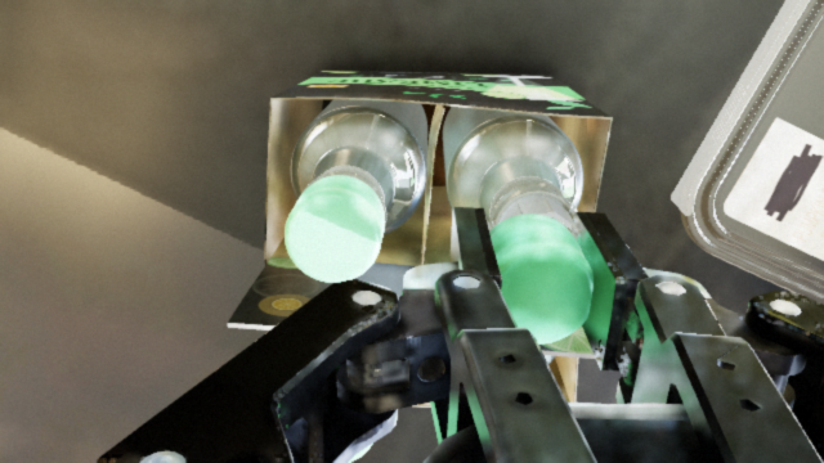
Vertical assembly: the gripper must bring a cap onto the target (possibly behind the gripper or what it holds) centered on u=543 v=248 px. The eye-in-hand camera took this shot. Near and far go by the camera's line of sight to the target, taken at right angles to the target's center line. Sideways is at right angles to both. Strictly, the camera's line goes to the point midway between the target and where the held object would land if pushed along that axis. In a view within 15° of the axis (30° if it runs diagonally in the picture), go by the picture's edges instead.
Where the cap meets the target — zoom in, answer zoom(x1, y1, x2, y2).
zoom(380, 150, 590, 360)
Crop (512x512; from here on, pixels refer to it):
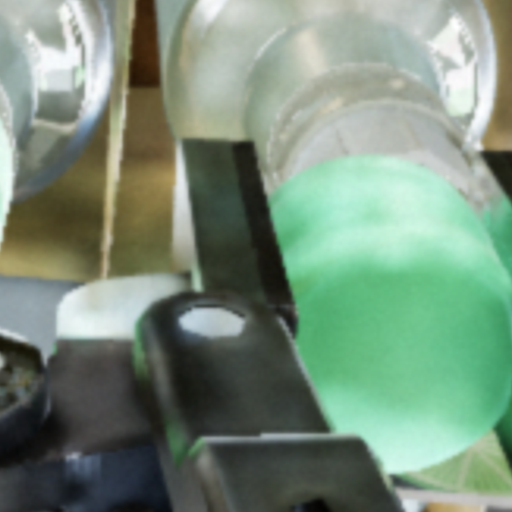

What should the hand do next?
Swing the cap's rear end 6° toward the viewer, pivoting on its leading end. Move the cap 0.0050 m to the right and 0.0037 m away from the viewer. Then slide it straight on.
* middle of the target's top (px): (399, 239)
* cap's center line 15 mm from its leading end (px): (385, 343)
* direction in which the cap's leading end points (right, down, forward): [-0.02, -0.42, 0.91]
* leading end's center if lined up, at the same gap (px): (418, 283)
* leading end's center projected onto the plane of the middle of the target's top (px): (342, 226)
